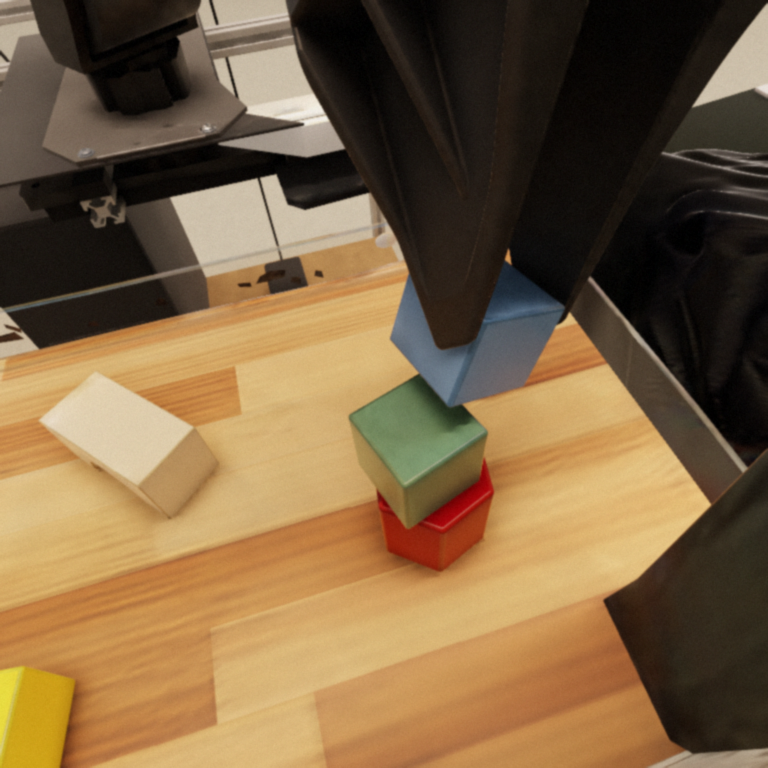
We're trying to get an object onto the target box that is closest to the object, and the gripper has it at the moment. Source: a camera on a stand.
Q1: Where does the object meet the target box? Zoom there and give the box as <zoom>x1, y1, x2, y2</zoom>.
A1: <zoom>270, 250, 600, 580</zoom>
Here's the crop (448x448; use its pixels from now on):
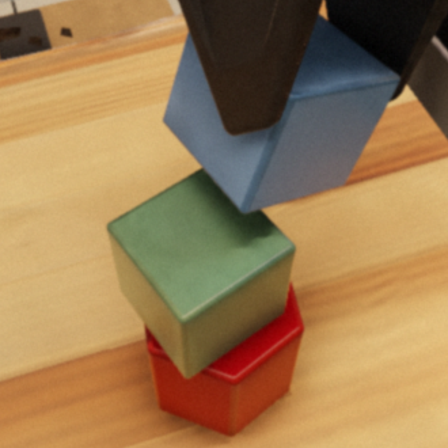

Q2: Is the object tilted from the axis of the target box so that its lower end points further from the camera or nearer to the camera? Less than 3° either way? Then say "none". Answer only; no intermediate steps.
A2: Nearer

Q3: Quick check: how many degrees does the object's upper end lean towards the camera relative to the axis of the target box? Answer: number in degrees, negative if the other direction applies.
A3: -14

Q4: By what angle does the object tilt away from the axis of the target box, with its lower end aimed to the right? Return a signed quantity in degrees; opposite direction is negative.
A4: -15

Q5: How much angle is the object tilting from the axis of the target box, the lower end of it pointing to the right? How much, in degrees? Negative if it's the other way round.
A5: -15

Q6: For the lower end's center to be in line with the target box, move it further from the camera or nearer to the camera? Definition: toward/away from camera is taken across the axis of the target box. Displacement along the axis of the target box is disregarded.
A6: Nearer

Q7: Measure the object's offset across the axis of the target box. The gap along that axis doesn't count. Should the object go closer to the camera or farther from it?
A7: Closer

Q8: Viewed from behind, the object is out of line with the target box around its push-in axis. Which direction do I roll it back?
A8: Counterclockwise

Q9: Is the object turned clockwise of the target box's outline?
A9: Yes.

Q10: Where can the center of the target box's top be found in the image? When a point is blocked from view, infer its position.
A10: (199, 234)

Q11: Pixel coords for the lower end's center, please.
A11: (252, 154)

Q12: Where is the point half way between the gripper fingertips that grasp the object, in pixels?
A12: (322, 115)

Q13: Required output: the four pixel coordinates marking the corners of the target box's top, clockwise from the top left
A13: (102, 222), (213, 158), (299, 246), (182, 324)

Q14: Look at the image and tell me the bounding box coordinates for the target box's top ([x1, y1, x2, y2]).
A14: [102, 158, 299, 324]

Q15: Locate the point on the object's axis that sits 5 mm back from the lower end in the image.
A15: (259, 135)

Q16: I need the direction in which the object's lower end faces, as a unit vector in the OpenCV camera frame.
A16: [-0.22, 0.74, 0.63]

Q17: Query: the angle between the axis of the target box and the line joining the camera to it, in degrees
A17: 33

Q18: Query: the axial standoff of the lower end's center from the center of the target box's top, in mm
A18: 7

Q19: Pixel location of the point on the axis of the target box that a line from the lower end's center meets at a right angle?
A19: (198, 216)

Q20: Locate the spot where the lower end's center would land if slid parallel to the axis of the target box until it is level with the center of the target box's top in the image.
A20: (250, 173)

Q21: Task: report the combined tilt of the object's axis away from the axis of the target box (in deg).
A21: 21
